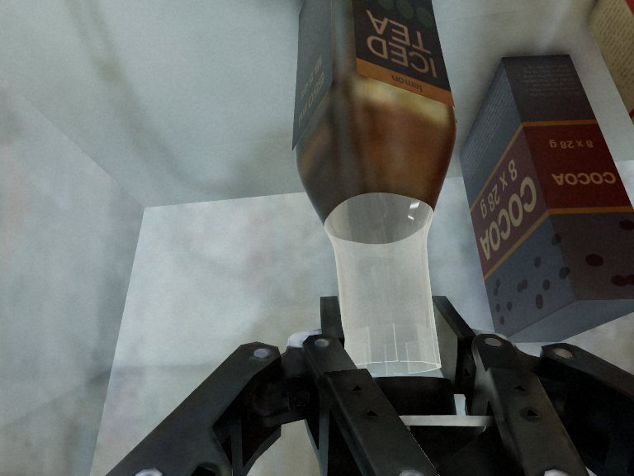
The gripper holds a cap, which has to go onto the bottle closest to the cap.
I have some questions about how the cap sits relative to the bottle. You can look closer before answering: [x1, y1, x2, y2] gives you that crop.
[290, 260, 490, 460]
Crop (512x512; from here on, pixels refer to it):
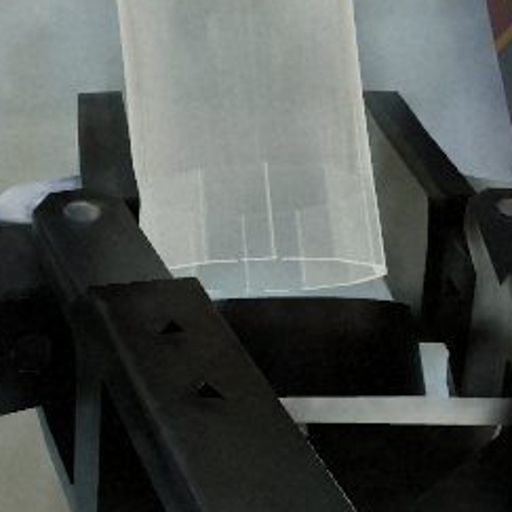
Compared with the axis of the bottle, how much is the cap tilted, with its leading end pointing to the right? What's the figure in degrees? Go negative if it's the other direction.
0.4
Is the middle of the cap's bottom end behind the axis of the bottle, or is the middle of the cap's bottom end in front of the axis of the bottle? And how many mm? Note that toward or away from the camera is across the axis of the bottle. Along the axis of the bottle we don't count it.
Hard to tell from this view: probably between 6 mm in front and 4 mm behind. A closer look or another angle would help.
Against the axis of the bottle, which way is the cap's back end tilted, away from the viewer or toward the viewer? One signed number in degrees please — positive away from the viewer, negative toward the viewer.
0.3
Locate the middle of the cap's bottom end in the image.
[263, 312]
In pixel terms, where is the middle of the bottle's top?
[259, 277]
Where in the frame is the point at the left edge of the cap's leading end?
[119, 315]
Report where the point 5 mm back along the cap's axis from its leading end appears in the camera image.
[266, 350]
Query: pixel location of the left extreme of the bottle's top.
[136, 281]
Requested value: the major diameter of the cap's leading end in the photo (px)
291 px
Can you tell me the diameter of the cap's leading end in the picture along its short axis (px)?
28 px
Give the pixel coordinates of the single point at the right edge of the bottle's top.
[387, 273]
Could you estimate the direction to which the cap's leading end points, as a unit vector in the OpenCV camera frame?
[-0.01, -0.91, 0.43]
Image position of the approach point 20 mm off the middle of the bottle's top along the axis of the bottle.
[273, 433]
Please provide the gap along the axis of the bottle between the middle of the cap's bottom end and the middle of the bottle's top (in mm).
5 mm
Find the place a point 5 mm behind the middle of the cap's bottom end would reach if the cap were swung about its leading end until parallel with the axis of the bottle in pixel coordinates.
[266, 350]
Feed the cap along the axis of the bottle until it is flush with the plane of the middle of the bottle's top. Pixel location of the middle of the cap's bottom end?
[260, 279]
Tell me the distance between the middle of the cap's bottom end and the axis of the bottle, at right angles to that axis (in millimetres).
2 mm
